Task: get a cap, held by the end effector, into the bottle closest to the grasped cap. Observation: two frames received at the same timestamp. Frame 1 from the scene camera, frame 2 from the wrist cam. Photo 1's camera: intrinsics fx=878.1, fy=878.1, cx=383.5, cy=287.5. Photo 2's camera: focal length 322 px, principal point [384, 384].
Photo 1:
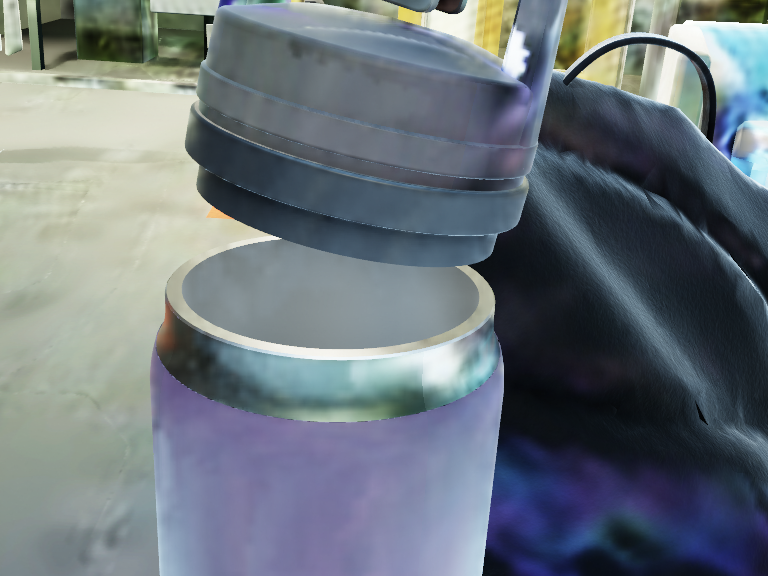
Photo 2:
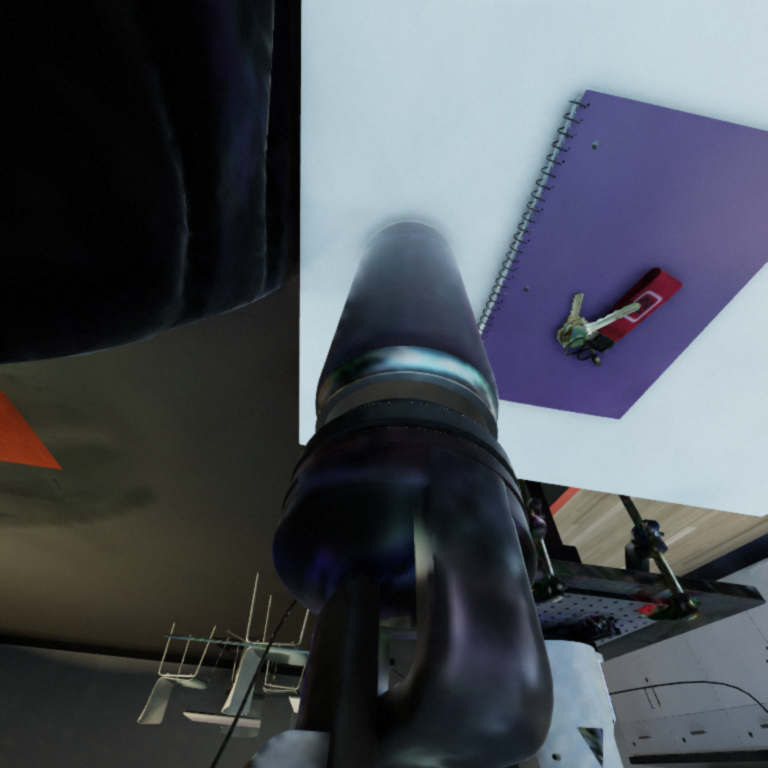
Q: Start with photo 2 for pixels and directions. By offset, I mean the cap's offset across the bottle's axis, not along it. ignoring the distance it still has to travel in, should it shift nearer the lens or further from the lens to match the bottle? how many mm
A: further from the lens, 3 mm
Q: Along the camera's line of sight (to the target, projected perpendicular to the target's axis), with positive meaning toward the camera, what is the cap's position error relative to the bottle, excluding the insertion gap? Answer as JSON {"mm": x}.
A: {"mm": 3}
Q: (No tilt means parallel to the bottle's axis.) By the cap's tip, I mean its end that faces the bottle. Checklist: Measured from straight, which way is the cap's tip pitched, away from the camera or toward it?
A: The tip is pitched 10° away from the camera.
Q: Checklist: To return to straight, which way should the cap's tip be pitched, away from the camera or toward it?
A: The tip should be pitched 10° toward the camera.
